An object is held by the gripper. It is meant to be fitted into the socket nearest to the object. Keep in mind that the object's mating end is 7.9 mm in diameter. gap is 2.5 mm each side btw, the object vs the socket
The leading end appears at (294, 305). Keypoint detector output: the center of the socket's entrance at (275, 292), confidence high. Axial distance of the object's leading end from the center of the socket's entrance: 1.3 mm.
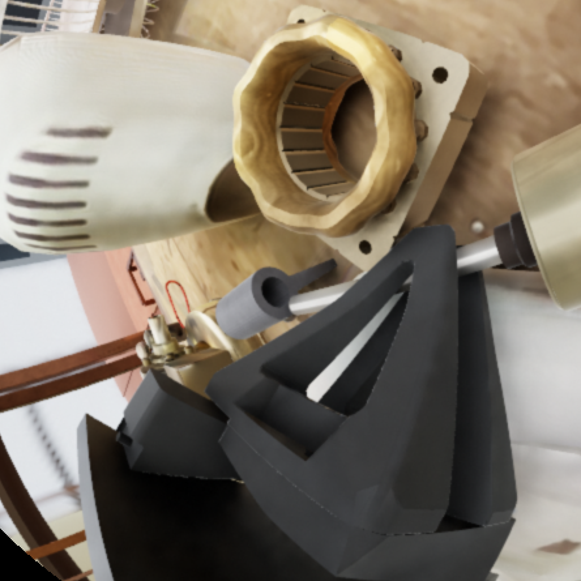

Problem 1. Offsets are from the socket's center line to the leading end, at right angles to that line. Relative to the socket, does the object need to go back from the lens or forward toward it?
Forward toward the lens, 3.3 mm.

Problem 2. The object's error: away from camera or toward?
Away from the camera.
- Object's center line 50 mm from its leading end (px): (400, 280)
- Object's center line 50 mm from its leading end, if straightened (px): (385, 251)
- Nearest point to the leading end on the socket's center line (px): (277, 290)
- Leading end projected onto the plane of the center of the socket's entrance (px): (292, 306)
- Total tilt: 12°
